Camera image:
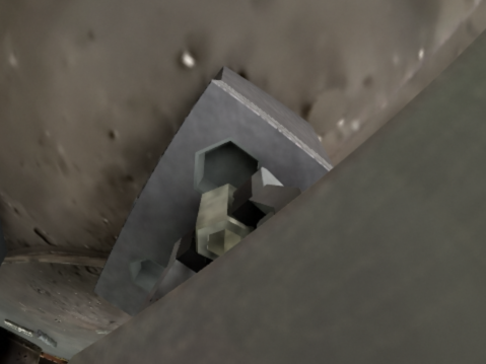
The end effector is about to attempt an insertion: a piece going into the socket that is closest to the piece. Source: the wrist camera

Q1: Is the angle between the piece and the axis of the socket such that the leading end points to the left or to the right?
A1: left
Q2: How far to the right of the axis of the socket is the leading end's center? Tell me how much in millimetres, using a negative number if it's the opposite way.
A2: +4.2
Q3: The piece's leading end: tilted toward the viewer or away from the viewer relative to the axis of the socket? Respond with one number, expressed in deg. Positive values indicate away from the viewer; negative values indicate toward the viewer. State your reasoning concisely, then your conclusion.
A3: Leading end at (226, 208)
20 mm back along its center line: (224, 240)
If it were straight, that would be at (219, 234)
The difference has a component of 4.6 px away from the viewer
At about 2.3 px/mm, that's 4.6 / 2.3 = 2.0 mm
Its rear end leans asin(2.0 / 20) = 6° that way, so its leading end points toward the viewer
Final answer: -6
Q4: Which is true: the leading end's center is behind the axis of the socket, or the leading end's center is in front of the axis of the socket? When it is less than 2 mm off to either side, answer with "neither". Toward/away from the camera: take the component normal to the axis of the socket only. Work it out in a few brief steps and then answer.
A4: Leading end at (226, 208), socket at (226, 174)
Gap along the axis ≈ 2.9 mm
Pushed straight in, it lands at (227, 205)
Its miss has a component of 28.7 px away from the viewer
Scale that way ≈ 2.17 px/mm
Offset = 28.7 / 2.17 = 13.2 mm
Final answer: behind
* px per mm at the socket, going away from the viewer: 2.3
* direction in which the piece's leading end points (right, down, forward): [-0.05, -0.49, 0.87]
